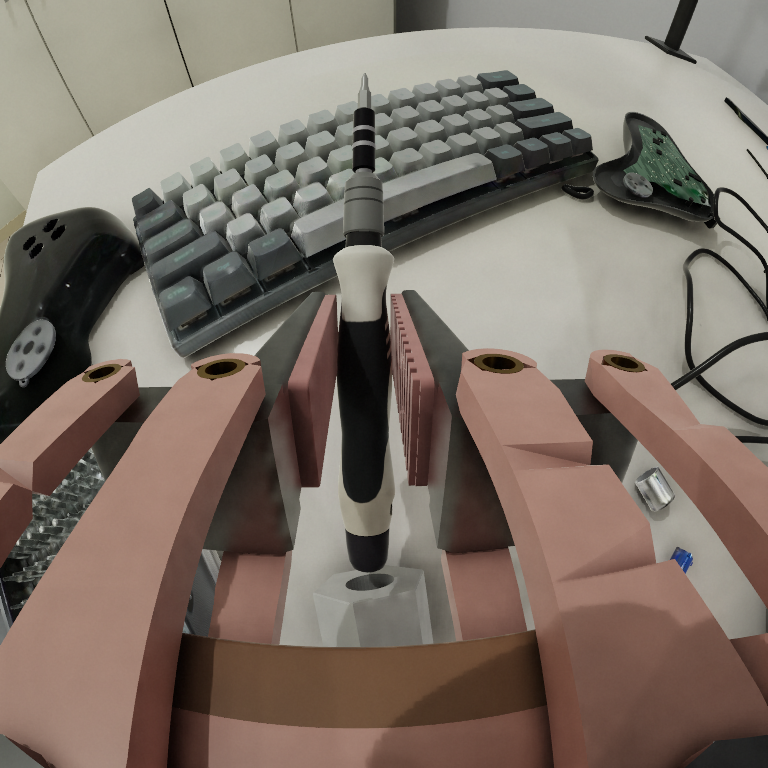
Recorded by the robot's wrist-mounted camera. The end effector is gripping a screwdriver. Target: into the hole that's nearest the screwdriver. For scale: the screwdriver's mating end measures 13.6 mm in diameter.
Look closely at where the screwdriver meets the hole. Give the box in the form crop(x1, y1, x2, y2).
crop(280, 410, 490, 620)
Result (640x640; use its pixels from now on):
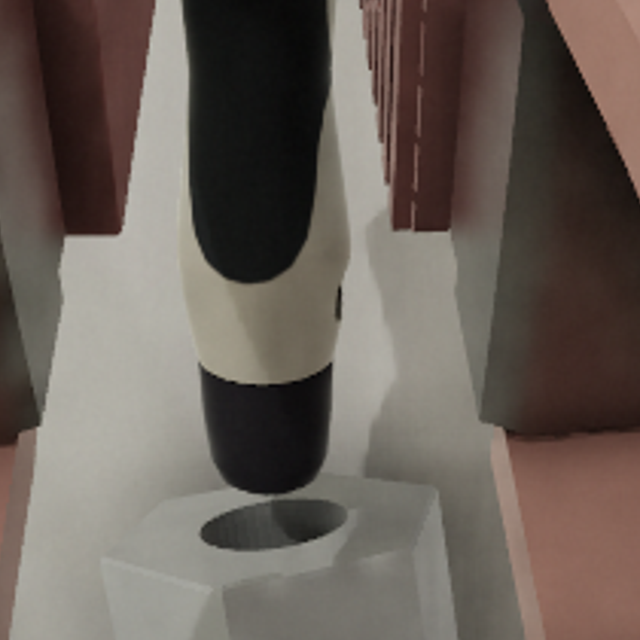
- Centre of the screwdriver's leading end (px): (269, 478)
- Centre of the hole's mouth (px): (273, 523)
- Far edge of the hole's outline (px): (270, 500)
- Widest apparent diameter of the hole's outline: 150 px
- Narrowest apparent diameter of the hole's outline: 48 px
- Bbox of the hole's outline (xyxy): [199, 498, 348, 550]
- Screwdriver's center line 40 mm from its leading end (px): (260, 108)
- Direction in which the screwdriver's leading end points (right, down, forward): [0.01, 0.99, 0.11]
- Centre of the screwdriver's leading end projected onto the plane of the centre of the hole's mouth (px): (277, 528)
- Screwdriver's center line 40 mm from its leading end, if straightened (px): (213, 98)
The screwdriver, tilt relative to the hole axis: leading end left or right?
Left
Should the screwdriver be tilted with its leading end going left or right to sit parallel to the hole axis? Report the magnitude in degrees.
Right, 6°
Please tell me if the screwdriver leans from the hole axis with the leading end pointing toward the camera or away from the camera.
Away
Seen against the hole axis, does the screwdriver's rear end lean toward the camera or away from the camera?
Toward
